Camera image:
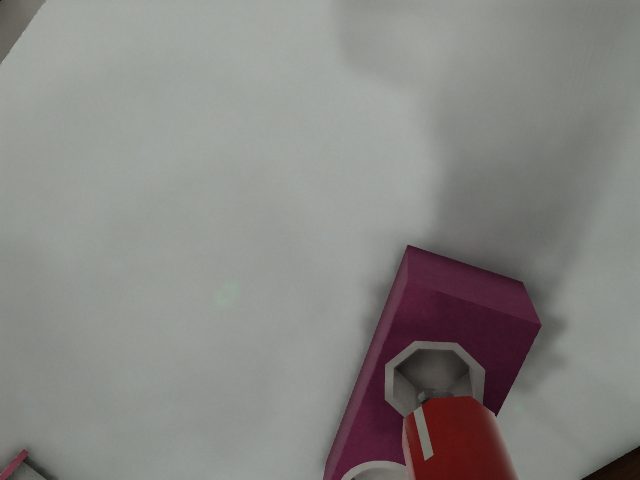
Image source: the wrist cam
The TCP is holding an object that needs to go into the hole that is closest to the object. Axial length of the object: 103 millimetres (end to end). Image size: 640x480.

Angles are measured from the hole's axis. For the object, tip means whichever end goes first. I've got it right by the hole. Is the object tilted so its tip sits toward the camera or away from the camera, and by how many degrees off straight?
Tip toward the camera, 14°
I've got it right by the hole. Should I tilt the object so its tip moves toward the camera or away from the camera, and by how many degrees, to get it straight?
Tip away from the camera, 14°
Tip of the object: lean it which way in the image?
Right
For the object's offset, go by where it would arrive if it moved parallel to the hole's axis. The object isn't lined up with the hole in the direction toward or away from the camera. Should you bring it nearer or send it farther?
Farther
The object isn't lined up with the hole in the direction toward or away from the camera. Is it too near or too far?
Too near
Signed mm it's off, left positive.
-1.5 mm
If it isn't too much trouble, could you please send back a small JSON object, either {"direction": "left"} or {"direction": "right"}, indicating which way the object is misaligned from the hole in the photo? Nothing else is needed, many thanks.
{"direction": "right"}
